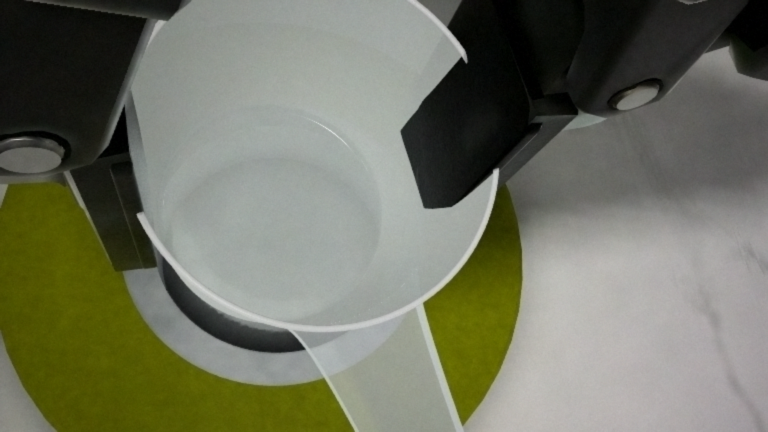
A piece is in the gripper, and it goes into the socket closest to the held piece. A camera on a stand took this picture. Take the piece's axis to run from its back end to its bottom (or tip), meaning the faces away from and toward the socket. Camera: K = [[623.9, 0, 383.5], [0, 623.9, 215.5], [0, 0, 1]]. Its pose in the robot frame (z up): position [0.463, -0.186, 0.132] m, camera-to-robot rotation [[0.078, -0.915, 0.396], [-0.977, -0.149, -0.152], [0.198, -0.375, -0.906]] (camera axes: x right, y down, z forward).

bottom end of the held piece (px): (274, 211)
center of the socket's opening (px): (280, 231)
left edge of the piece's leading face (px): (158, 195)
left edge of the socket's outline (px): (154, 216)
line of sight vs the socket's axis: 21 degrees
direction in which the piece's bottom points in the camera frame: [-0.29, 0.18, 0.94]
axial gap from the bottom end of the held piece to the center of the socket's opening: 5.9 mm
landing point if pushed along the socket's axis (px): (273, 222)
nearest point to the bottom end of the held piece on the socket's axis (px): (281, 220)
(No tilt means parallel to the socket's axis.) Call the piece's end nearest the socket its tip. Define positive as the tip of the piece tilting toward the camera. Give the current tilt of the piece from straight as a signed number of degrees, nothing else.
-11
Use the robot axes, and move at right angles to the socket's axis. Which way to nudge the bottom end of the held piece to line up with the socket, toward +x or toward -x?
-x
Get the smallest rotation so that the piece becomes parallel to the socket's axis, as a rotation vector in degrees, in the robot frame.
[-7, 10, 0]
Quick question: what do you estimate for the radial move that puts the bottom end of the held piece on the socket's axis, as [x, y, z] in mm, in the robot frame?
[-1.6, -1.6, 0.0]
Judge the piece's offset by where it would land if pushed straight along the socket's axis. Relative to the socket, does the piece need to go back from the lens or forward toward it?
Forward toward the lens, 1.7 mm.
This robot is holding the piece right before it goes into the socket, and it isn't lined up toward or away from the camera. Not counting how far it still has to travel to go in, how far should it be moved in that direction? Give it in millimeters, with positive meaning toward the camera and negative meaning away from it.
+1.7 mm
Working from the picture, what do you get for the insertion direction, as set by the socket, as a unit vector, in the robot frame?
[0.00, 0.00, -1.00]
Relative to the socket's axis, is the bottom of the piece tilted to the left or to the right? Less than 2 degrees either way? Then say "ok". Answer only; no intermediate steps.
left
